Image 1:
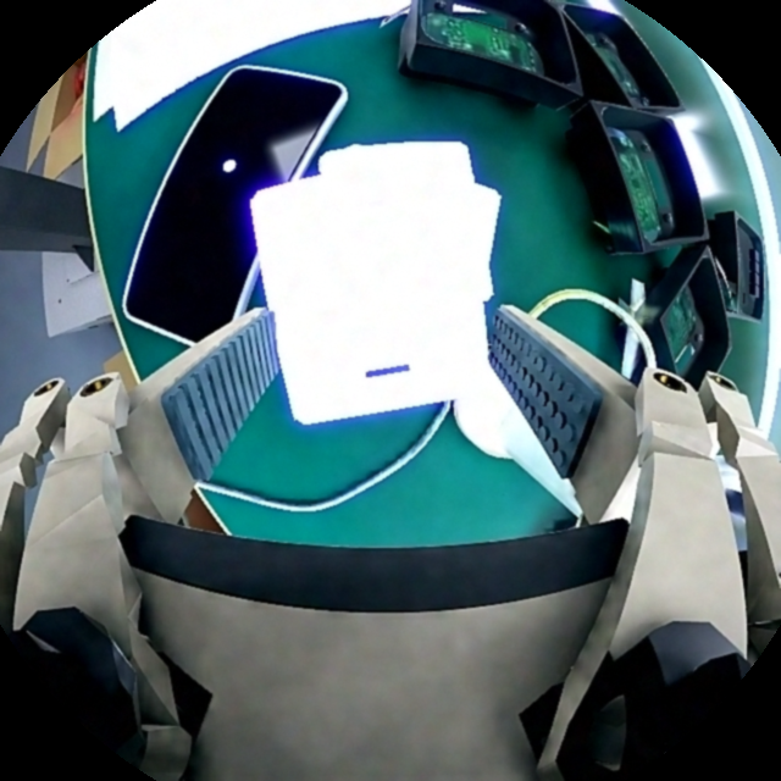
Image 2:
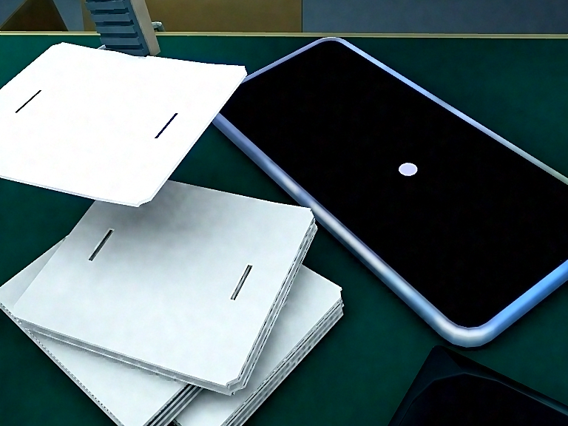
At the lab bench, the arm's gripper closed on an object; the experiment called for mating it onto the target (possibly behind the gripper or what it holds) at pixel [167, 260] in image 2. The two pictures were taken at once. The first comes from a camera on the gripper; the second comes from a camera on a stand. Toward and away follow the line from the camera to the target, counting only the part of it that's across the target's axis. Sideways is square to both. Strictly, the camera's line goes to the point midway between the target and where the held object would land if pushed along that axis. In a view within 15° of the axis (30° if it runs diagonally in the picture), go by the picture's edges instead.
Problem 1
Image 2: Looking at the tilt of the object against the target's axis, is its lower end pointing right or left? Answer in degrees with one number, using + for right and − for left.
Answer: -2

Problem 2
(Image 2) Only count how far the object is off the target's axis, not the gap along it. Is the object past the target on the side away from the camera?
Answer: Yes

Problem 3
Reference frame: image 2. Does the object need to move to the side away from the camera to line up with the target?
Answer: No

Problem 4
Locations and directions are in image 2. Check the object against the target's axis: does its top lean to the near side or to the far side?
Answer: Far side

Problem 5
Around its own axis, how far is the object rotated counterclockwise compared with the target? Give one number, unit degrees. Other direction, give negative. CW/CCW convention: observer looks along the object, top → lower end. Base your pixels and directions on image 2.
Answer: 0

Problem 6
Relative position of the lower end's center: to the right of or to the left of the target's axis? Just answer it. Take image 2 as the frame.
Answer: Left
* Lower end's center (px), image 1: (373, 288)
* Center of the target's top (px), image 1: (409, 221)
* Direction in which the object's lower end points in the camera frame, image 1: [-0.06, -0.30, 0.95]
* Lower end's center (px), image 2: (95, 114)
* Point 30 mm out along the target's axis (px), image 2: (139, 195)
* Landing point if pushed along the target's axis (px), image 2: (130, 195)
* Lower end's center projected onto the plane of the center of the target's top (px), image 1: (368, 291)

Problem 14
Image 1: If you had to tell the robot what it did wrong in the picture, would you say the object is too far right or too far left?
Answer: I'd say it's too far left.

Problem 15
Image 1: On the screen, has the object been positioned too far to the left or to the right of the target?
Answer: It has been positioned too far to the left.
